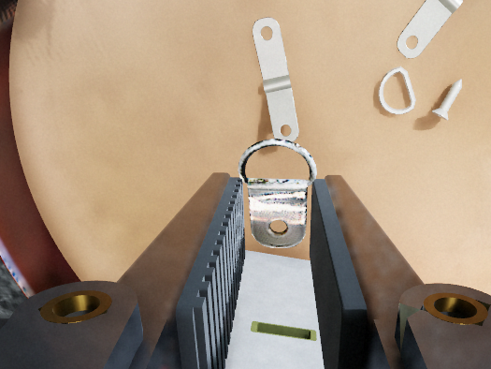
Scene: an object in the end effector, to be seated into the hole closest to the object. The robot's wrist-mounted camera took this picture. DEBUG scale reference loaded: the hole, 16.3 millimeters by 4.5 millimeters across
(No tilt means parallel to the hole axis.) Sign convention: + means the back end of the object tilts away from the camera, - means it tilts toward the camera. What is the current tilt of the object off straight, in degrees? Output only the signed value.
-14

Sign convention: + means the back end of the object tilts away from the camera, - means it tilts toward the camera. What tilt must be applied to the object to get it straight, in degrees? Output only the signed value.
+14

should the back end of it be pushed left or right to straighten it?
right

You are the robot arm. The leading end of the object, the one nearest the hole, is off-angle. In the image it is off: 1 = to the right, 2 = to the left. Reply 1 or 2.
1

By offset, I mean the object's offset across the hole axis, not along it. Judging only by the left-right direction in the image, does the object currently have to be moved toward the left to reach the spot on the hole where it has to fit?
No
